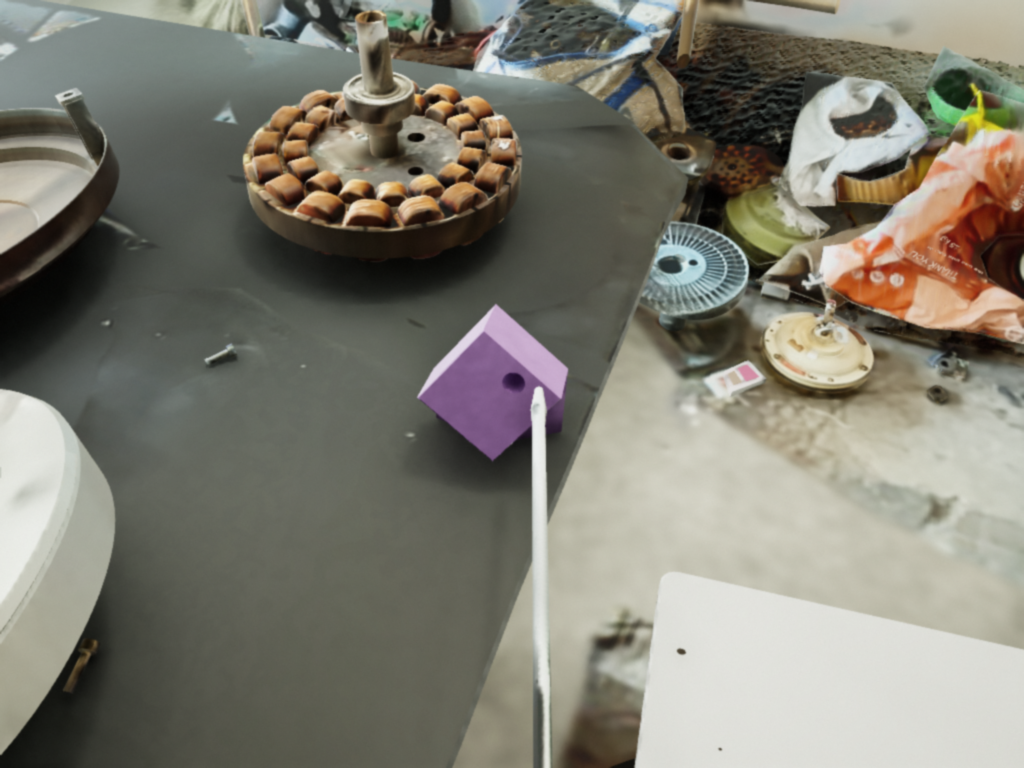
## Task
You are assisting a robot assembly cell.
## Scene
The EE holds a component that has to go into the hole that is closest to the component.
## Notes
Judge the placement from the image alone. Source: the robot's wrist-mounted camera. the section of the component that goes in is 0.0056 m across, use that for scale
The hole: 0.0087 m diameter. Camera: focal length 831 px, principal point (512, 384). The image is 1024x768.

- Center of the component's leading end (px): (538, 389)
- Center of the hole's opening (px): (513, 383)
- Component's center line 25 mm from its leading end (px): (539, 435)
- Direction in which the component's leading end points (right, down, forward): [0.02, -0.61, 0.79]
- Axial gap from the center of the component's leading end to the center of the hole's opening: 8.8 mm
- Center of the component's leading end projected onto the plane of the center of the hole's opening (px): (541, 379)
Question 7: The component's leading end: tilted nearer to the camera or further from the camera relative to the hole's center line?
Nearer
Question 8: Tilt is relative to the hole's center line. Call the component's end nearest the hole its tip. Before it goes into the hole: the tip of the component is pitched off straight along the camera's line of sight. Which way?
Toward the lens
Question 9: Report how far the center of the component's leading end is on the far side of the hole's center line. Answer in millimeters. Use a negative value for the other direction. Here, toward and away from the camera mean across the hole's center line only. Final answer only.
-5.0
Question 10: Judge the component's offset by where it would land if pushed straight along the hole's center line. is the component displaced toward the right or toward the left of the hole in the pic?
toward the right
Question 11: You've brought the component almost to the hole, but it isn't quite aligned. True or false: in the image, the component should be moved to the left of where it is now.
True
